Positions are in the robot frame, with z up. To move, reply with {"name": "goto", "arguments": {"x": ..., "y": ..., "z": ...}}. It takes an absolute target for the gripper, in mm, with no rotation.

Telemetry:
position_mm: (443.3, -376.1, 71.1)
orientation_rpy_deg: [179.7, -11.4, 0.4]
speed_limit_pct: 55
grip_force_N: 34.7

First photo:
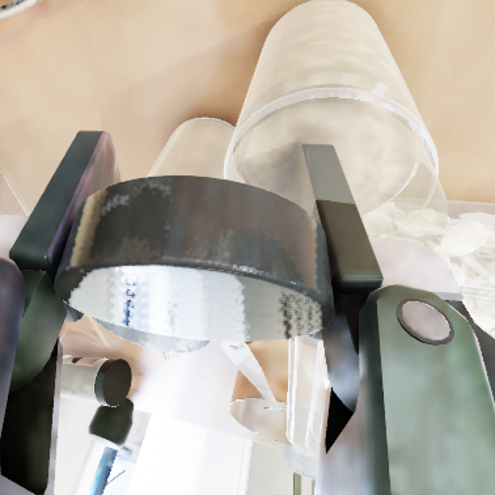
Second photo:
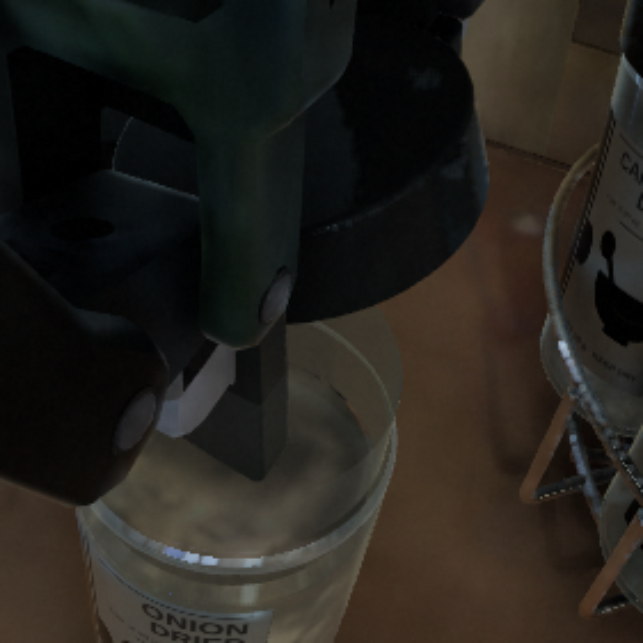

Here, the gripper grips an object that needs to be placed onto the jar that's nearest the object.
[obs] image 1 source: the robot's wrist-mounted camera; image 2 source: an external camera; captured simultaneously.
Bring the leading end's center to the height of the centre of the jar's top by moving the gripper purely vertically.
{"name": "goto", "arguments": {"x": 443.3, "y": -376.1, "z": 62.3}}

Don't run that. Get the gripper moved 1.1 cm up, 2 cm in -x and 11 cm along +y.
{"name": "goto", "arguments": {"x": 423.3, "y": -266.1, "z": 82.1}}
